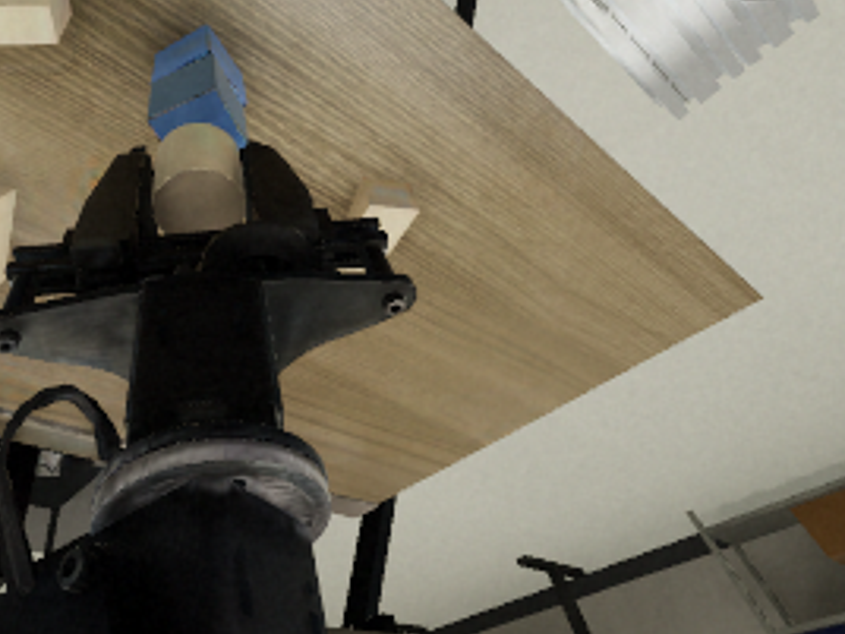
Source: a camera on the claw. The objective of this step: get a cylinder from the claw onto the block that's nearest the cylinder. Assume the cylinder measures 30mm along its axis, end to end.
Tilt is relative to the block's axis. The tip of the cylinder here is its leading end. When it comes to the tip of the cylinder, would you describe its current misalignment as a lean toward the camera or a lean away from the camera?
Away
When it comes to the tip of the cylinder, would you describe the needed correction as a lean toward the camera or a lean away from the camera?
Toward
